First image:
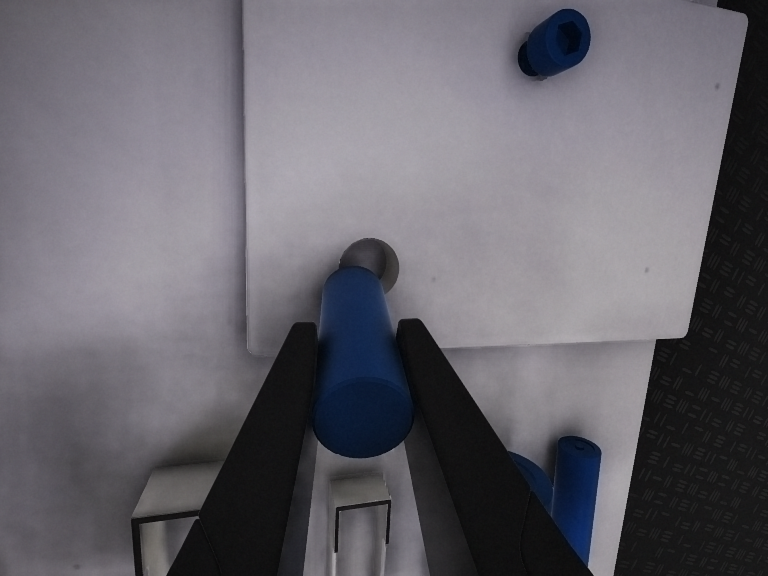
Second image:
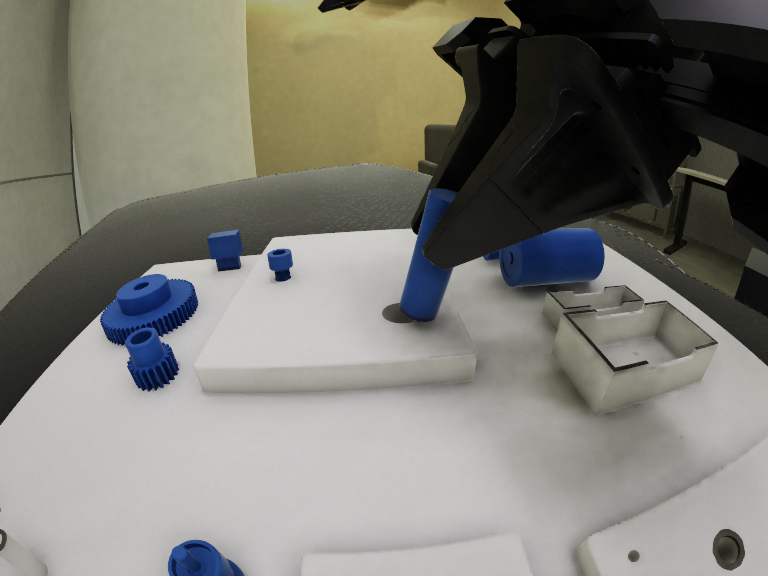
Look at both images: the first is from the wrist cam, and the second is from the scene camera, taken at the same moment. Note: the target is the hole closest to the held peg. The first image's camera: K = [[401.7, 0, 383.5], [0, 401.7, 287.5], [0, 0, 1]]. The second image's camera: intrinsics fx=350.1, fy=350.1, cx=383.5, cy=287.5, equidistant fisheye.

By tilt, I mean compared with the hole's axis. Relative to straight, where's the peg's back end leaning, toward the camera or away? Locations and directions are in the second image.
It's leaning toward the camera.
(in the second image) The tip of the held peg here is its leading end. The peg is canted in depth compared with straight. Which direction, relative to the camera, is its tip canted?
Away from the camera
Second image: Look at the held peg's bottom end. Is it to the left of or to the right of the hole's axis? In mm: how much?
6.6 mm right
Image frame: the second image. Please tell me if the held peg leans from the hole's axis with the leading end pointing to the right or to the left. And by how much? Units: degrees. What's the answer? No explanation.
13 degrees left
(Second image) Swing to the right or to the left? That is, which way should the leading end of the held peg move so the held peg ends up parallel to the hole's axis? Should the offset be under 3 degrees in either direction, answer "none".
right
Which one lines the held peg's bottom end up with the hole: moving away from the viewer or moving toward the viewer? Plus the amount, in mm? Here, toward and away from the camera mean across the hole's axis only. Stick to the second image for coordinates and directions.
4.2 mm away
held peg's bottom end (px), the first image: [353, 293]
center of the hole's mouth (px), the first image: [369, 269]
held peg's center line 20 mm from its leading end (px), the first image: [356, 330]
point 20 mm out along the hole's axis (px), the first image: [388, 282]
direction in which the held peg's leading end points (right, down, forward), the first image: [-0.10, -0.39, 0.91]
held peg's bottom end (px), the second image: [418, 310]
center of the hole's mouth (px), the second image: [402, 312]
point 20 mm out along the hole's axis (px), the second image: [401, 268]
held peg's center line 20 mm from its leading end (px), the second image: [431, 268]
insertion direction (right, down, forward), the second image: [0.03, 0.89, 0.45]
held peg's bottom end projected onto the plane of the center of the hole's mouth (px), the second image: [418, 317]
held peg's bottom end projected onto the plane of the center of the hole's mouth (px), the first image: [350, 290]
